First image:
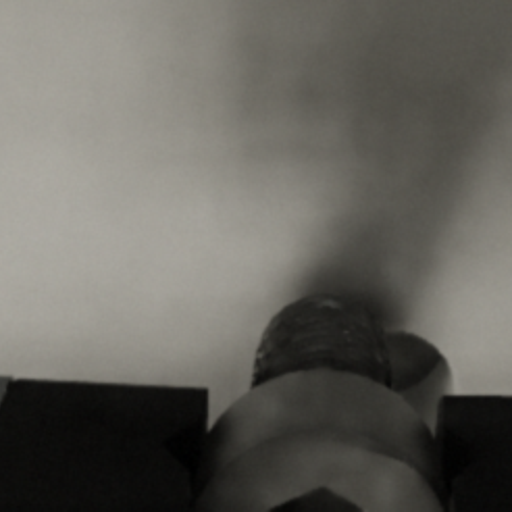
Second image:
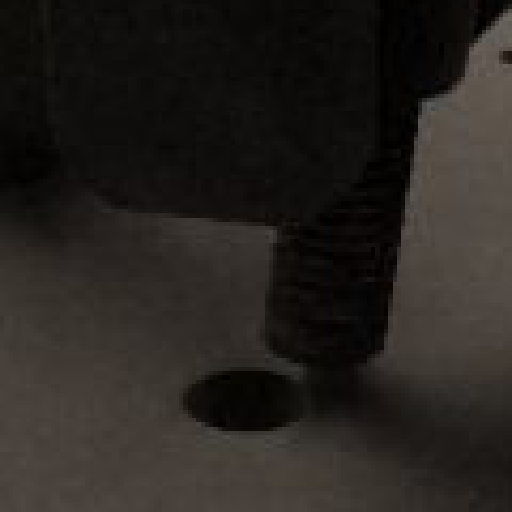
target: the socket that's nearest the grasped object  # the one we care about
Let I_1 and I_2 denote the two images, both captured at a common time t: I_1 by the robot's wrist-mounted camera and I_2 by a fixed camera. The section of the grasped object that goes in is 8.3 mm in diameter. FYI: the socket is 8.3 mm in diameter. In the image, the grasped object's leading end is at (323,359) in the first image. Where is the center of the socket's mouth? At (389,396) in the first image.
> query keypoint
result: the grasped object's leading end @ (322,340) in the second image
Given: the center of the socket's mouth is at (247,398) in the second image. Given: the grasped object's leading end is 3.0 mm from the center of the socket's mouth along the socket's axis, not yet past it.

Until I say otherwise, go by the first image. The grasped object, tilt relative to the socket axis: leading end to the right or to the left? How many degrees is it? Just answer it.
0°
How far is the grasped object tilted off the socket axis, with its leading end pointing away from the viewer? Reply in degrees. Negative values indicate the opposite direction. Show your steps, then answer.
If it were straight, the grasped object would be seen about 25° from end-on
It's seen about 19° from end-on
Its rear end leans 25 - 19 = 6° toward the viewer, so its leading end points away from the viewer
Final answer: +6
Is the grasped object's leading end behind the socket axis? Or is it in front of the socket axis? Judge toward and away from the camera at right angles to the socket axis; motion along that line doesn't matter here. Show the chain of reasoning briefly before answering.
The first image: leading end at (323,359), socket at (389,396)
The second image: leading end at (322,340), socket at (247,398)
Let g be the gap along the axis, d the offset away from the first image's camera, and s the offset to the right in the first image
s ≈ -4.1 mm
In the first image it looks -2.4 mm out along the axis: 0.44 g + 0.9 d + 0.04 s = -2.4
In the second image it looks 3.9 mm out along the axis: 0.87 g + 0.15 d - 0.47 s = 3.9
Solving: g = 2.9 mm, d = -3.9 mm
Final answer: in front
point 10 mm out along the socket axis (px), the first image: (394,478)
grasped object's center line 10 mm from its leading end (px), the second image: (341,207)
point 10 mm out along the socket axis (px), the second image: (246,264)
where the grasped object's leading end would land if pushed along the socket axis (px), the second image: (322,379)
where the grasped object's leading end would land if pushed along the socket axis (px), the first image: (323,337)
